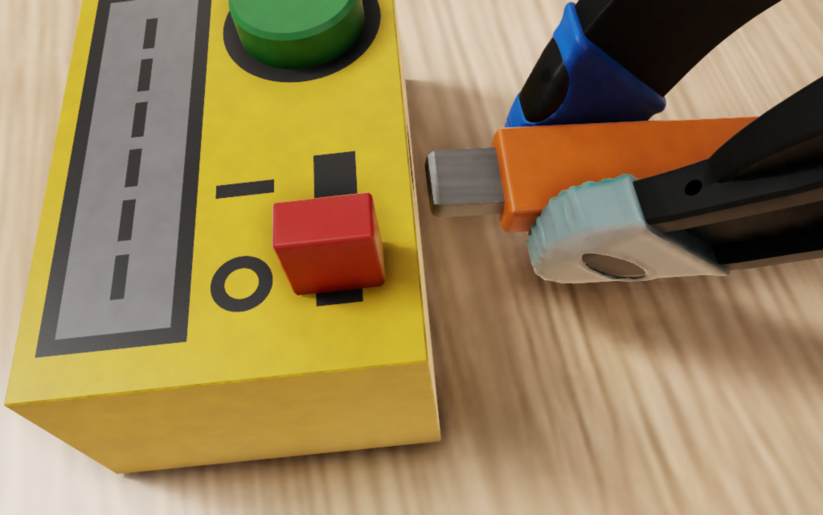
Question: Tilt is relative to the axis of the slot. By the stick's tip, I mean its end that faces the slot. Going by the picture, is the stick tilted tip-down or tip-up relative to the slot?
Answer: tip-up
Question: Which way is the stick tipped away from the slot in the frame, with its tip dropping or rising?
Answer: rising
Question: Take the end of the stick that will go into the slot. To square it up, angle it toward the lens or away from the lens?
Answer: Away from the lens
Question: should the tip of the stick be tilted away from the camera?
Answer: yes
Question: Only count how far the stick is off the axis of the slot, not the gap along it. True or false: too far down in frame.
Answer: True
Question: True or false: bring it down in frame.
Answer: False
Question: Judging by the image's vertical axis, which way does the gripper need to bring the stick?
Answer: Up
